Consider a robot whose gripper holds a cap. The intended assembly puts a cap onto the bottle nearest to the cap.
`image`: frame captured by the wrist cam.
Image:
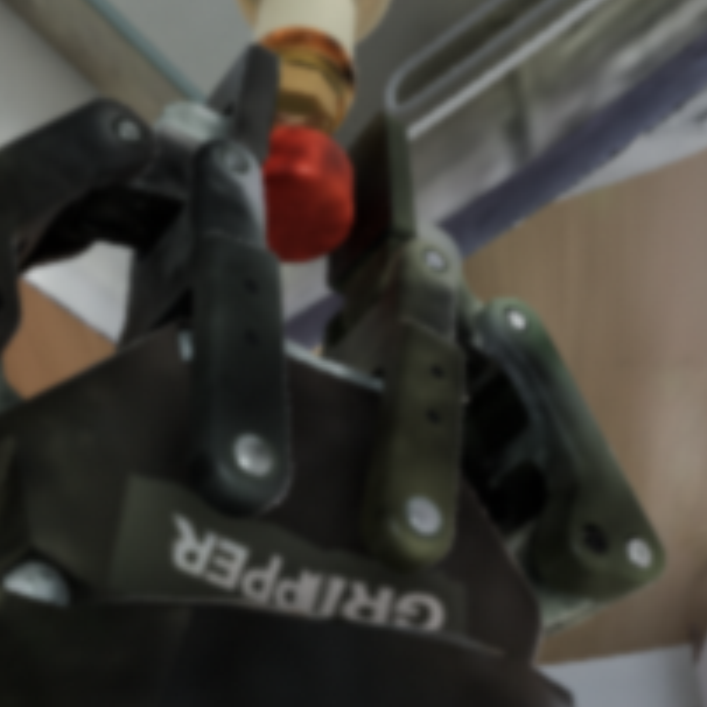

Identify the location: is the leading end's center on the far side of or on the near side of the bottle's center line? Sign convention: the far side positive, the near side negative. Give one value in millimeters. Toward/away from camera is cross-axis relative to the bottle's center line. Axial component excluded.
3.4
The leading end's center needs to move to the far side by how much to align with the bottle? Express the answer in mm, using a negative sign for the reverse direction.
-3.4
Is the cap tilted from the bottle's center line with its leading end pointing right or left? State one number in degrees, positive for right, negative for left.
-2
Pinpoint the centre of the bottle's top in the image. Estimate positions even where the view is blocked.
[289, 127]
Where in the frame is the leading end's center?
[292, 175]
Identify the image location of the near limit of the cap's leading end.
[299, 126]
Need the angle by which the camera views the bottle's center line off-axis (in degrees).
33 deg
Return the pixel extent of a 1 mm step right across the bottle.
4.8
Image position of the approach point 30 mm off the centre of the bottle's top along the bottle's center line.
[275, 215]
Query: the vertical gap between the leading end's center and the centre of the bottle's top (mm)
12.3 mm
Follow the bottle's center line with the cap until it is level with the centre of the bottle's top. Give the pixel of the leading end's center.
[296, 142]
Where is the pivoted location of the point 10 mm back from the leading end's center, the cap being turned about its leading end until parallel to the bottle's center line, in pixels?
[287, 205]
